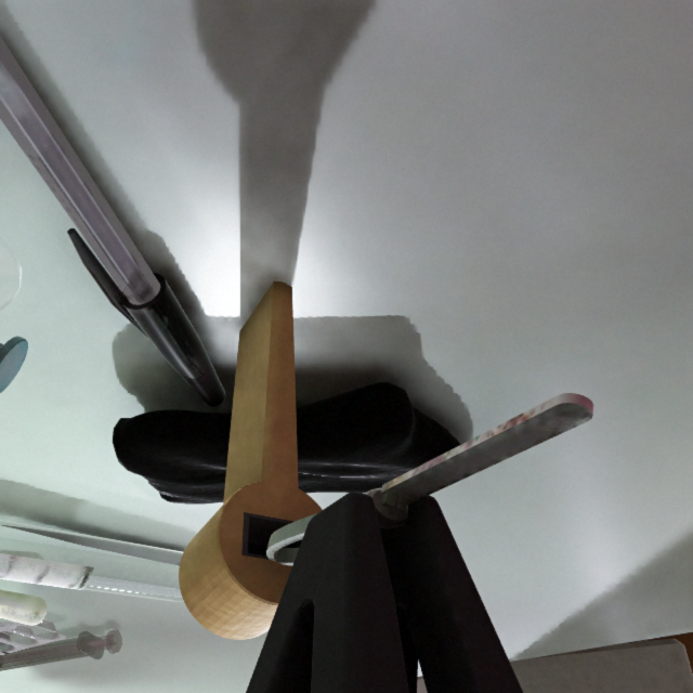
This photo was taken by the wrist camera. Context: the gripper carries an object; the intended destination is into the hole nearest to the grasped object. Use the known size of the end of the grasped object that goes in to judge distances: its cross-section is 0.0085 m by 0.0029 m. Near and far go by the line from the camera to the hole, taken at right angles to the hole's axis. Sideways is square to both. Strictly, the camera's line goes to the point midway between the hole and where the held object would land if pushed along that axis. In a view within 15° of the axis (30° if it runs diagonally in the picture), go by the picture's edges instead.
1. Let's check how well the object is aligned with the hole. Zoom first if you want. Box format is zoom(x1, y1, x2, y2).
zoom(190, 490, 340, 640)
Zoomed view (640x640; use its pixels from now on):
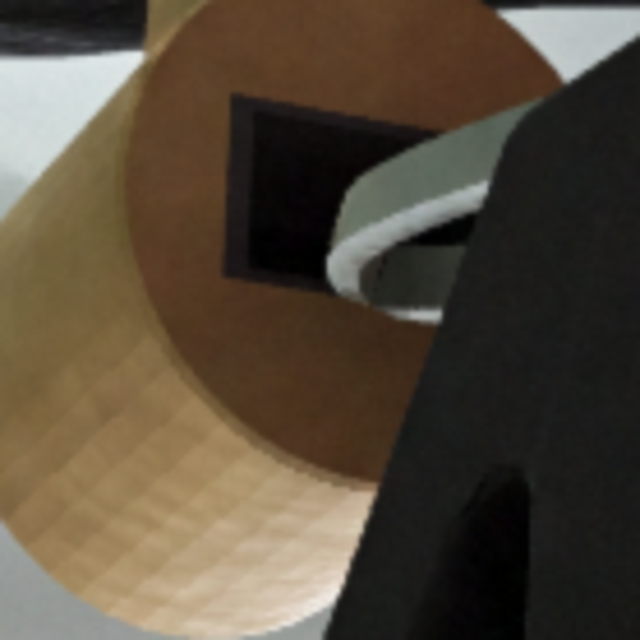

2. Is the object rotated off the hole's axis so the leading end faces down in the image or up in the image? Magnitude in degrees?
6° up

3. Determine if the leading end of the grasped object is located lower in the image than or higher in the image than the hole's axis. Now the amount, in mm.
2.0 mm lower

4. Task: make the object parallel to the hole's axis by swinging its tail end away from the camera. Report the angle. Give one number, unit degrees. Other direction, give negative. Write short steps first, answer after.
If it were straight, the object would be seen about 32° from end-on
It's seen about 25° from end-on
Its tail end leans 32 - 25 = 7° towards the camera, so its leading end points away from the camera
So: 7

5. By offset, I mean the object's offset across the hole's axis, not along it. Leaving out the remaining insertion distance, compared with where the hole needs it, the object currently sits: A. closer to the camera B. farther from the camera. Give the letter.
A

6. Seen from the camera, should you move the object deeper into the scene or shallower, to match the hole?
Deeper

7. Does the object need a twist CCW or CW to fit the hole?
It needs a 12° twist CCW.

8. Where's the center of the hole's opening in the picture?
(382, 210)

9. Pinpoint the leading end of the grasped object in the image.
(379, 274)

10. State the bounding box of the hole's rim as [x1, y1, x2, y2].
[247, 110, 511, 310]

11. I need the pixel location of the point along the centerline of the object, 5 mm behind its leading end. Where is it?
(424, 252)

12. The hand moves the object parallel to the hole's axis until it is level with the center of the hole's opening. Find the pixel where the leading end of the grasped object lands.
(327, 320)
